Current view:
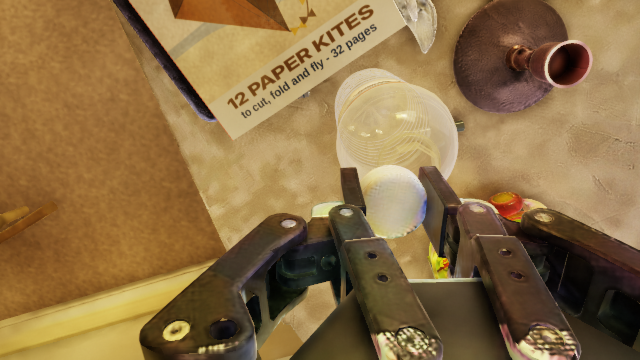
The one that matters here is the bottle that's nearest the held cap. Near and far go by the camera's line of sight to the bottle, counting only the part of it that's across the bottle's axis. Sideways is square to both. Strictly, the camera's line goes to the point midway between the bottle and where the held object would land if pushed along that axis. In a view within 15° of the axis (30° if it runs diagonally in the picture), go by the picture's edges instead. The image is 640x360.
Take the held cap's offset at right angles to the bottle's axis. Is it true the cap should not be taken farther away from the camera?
Yes

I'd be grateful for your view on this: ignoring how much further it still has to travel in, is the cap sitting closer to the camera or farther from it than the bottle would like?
farther

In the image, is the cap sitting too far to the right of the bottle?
No
